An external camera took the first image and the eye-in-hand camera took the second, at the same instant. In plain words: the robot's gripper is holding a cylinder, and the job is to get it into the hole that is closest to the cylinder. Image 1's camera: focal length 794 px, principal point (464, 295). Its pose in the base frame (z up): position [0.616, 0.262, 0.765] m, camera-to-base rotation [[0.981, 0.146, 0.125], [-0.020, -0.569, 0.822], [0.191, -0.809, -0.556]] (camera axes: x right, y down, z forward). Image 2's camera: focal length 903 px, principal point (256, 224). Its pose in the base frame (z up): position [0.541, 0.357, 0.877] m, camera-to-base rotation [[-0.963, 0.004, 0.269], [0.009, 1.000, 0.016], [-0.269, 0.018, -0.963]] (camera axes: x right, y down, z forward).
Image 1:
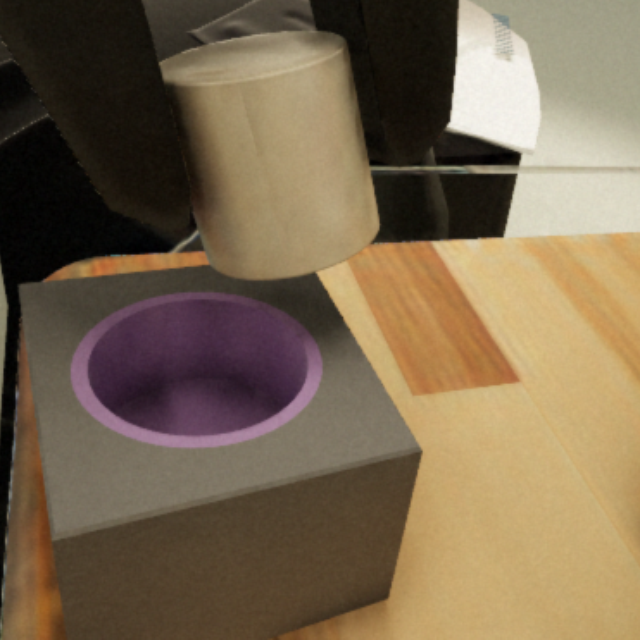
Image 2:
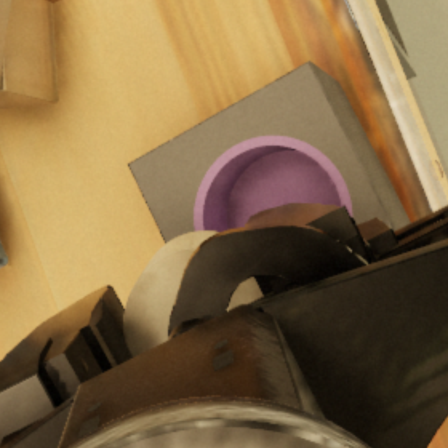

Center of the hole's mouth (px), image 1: (202, 360)
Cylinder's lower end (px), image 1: (295, 239)
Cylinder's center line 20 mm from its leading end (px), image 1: (266, 122)
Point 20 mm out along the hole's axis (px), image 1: (203, 253)
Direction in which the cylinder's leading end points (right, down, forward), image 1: [0.11, 0.86, 0.50]
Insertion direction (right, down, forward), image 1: [-0.19, 0.81, 0.56]
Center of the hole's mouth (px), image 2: (271, 217)
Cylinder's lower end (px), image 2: (206, 296)
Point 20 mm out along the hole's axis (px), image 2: (246, 218)
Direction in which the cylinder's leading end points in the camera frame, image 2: [-0.03, -0.09, 1.00]
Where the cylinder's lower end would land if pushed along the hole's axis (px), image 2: (226, 290)
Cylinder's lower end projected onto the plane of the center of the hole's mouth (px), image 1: (289, 308)
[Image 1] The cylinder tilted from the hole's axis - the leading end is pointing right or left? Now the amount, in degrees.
16° right
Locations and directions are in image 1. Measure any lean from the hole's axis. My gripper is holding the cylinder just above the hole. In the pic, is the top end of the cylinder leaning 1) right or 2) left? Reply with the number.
2
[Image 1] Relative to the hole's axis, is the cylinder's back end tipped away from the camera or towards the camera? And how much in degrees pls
8° away
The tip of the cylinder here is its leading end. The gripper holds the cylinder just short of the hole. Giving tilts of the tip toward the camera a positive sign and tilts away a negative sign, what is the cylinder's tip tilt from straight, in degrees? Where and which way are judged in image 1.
+8°
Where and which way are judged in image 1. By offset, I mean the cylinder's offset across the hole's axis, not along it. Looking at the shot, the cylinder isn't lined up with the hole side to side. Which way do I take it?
Left
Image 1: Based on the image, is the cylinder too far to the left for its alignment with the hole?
No
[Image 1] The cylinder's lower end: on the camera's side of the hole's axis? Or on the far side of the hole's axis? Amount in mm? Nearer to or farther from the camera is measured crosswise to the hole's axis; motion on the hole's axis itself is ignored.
14.6 mm to the far side
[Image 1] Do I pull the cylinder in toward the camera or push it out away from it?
Pull it in toward the camera, 14.6 mm.
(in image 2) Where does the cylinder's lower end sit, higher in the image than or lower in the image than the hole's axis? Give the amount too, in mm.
14.4 mm lower
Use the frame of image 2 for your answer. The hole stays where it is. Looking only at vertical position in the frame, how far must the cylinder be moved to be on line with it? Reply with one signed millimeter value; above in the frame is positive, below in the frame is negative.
+14.4 mm
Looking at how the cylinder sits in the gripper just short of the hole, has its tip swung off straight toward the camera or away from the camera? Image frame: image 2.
Its tip has swung 16° away from the camera.
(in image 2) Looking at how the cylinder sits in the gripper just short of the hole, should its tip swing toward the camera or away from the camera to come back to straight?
Its tip should swing 16° toward the camera.
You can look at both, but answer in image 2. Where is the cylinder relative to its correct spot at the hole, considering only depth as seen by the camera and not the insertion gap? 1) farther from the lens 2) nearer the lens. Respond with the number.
1
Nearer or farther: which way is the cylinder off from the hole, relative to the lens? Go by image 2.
Farther
